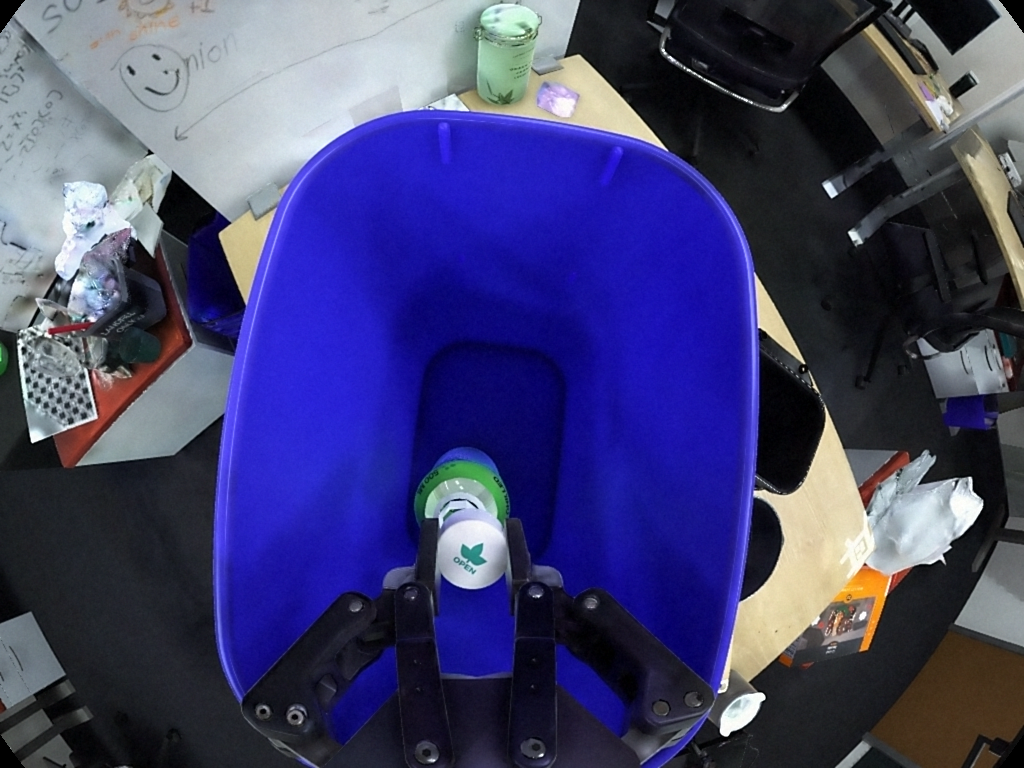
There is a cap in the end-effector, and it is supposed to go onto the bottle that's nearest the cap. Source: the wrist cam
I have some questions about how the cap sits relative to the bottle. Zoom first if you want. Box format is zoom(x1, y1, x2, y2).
zoom(420, 440, 570, 590)
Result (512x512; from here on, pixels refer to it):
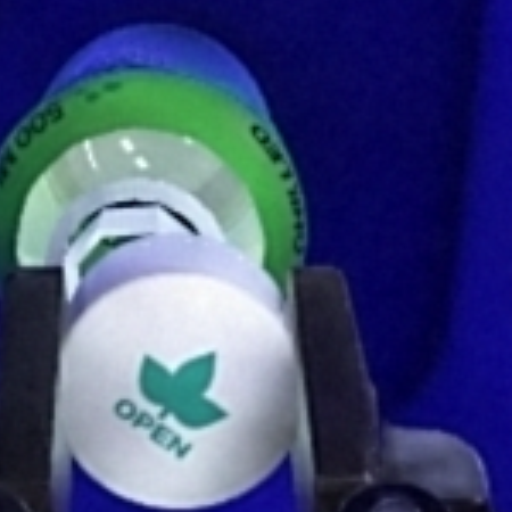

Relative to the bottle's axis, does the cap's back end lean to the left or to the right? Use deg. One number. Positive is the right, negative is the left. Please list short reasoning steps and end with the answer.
Leading end at (177, 343)
20 mm back along its center line: (178, 392)
If it were straight, that would be at (176, 389)
The difference has a component of 1.9 px to the right
At about 8.7 px/mm, that's 1.9 / 8.7 = 0.2 mm
Its back end leans asin(0.2 / 20) = 1° that way, so its leading end points to the left
Final answer: 1

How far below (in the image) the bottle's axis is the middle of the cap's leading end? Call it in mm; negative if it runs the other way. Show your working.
Leading end at (177, 343), bottle at (133, 295)
Gap along the axis ≈ 48.4 mm
Pushed straight on, it lands at (178, 263)
Its miss has a component of 32.4 px toward the top of the picture
Scale that way ≈ 5.96 px/mm
Offset = 32.4 / 5.96 = 5.4 mm
Final answer: -5.4
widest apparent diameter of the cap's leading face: 231 px
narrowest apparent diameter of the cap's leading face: 216 px
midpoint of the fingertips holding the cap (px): (177, 319)
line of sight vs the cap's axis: 17°
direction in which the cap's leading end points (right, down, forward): [-0.10, 0.07, 0.99]
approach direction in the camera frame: [-0.09, 0.09, 0.99]
